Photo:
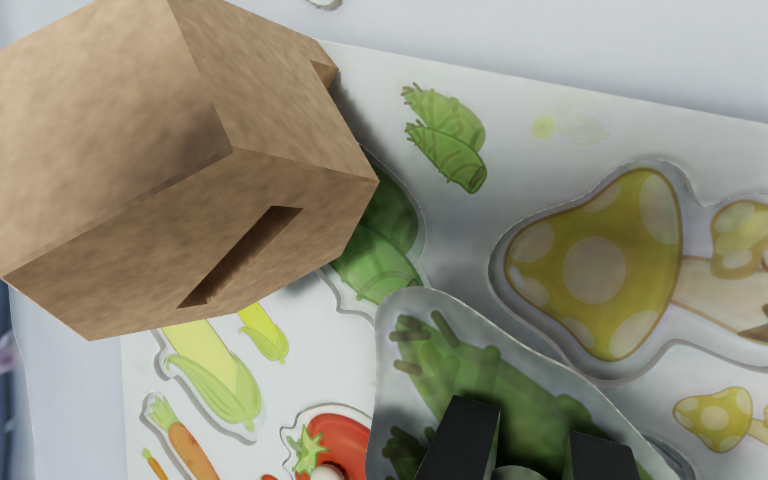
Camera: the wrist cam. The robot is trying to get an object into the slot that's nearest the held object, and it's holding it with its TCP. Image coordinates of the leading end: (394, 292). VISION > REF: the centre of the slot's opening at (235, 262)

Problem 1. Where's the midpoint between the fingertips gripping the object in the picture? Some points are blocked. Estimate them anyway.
(526, 466)

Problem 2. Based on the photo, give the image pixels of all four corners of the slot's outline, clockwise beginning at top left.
(271, 205), (304, 208), (208, 303), (175, 308)

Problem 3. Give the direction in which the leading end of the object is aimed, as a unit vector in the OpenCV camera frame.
[-0.45, -0.83, 0.34]

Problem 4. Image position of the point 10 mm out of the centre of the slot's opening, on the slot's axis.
(253, 307)

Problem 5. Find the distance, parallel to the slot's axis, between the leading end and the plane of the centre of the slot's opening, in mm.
19.5 mm

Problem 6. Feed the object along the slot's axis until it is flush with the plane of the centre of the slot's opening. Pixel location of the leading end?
(351, 210)

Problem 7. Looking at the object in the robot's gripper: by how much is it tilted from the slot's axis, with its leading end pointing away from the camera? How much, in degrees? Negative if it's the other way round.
+2.4

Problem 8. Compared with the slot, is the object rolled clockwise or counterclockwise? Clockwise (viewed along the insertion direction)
Clockwise

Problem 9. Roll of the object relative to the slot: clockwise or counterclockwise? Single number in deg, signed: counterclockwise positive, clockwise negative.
-14.1

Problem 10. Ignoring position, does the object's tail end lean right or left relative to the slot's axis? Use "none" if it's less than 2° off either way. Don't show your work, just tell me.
none

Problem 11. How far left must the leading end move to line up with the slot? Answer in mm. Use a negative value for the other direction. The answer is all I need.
+25.3

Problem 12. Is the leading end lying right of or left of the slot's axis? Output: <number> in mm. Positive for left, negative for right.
-25.3
